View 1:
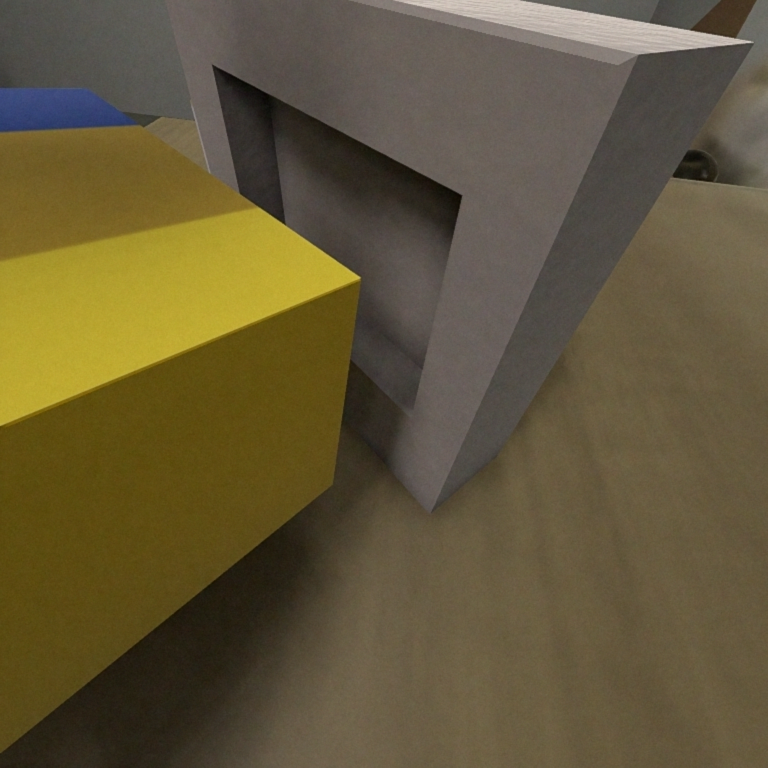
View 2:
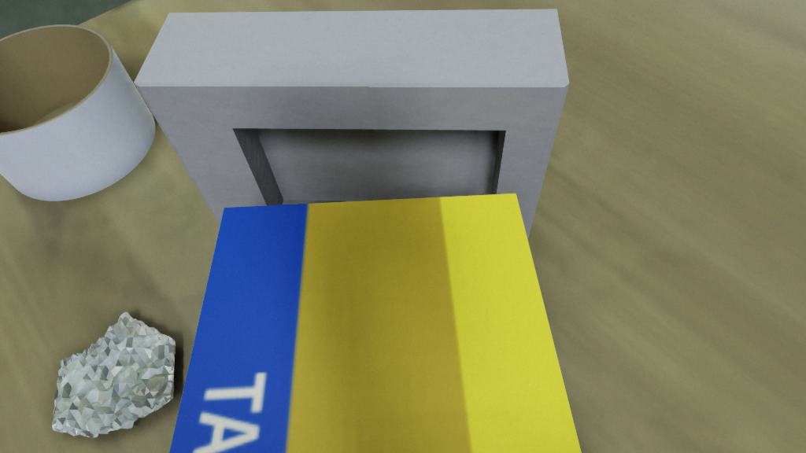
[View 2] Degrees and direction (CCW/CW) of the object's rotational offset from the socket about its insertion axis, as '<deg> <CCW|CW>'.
2 CW

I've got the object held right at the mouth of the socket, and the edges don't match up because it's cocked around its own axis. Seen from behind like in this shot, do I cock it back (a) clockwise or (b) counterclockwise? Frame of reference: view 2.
b

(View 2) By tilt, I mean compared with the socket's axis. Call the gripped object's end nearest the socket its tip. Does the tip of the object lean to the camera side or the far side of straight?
It leans to the far side, by 6°.

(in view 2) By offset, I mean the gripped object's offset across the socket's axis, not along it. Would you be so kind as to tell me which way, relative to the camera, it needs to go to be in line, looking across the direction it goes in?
Toward the camera

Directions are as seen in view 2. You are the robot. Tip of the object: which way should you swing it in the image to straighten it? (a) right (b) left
a

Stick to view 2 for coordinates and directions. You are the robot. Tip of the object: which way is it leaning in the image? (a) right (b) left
b

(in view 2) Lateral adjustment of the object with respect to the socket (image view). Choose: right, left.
Left
